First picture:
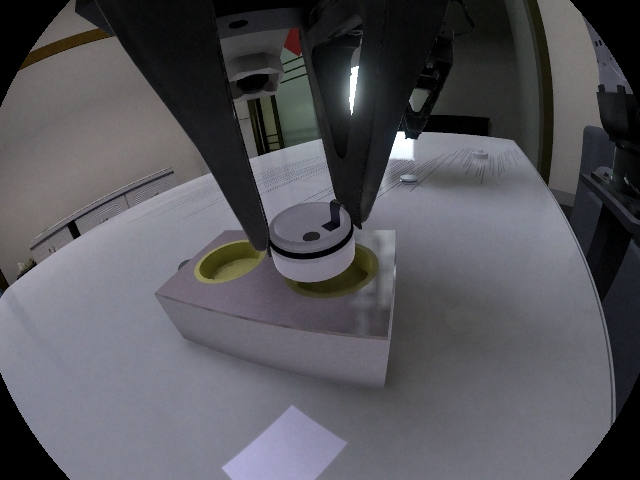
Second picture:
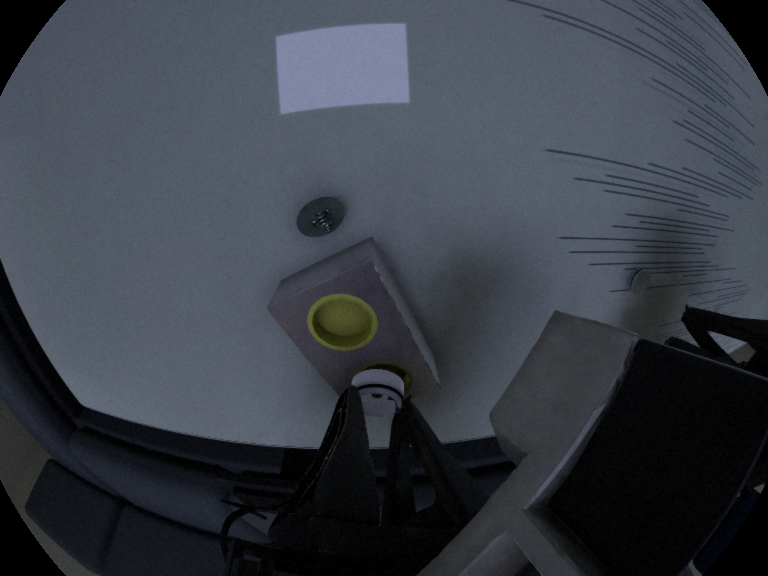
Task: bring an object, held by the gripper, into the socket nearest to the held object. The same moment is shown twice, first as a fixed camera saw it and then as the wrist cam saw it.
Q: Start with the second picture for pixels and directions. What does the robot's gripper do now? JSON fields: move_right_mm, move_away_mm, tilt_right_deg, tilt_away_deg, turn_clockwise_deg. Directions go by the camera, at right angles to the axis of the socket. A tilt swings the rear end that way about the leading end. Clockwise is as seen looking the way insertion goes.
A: {"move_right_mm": 2.7, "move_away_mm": 4.0, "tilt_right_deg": 4, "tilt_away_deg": -7, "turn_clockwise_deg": 0}
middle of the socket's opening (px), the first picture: [330, 265]
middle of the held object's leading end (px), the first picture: [314, 253]
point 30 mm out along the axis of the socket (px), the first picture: [316, 179]
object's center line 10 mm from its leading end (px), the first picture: [310, 228]
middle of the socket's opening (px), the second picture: [382, 381]
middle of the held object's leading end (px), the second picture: [377, 384]
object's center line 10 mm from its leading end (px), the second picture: [376, 400]
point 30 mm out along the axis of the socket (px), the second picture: [384, 427]
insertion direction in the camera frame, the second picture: [-0.03, -0.50, 0.87]
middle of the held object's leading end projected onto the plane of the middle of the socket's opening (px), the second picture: [377, 377]
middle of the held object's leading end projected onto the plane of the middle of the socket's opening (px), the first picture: [316, 265]

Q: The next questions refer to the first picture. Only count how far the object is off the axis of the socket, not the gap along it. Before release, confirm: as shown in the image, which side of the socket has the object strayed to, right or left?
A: Left

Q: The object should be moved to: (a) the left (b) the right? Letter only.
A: b
